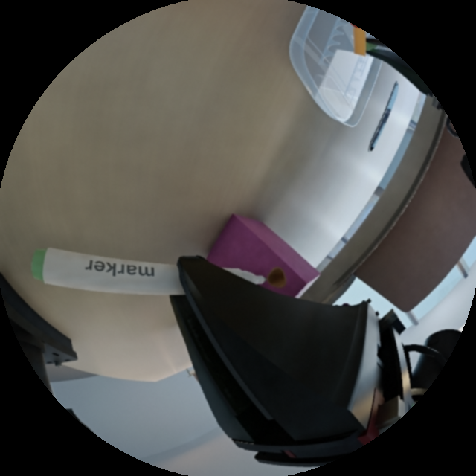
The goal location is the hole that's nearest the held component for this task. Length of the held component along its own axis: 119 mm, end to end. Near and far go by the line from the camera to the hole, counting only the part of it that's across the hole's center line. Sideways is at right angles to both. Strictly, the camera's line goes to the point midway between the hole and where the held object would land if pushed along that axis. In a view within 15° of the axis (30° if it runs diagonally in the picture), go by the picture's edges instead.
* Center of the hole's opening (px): [276, 278]
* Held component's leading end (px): [266, 279]
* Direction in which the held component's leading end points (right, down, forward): [0.73, 0.15, 0.66]
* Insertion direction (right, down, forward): [0.62, 0.07, 0.78]
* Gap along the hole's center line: 14.3 mm
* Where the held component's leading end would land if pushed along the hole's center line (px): [275, 276]
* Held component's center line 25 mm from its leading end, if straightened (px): [243, 285]
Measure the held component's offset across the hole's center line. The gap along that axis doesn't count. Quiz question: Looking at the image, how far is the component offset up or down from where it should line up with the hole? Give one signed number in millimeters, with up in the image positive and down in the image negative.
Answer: +1.3 mm
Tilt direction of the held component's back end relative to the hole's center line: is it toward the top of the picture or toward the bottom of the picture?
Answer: Up
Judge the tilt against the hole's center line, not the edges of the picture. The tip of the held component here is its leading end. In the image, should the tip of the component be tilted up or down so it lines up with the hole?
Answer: up
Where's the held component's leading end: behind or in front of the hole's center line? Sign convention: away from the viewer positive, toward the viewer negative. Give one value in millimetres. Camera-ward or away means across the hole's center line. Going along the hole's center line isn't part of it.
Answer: 0.6
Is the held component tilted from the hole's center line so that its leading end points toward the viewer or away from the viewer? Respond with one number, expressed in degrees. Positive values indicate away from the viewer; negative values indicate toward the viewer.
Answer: -7
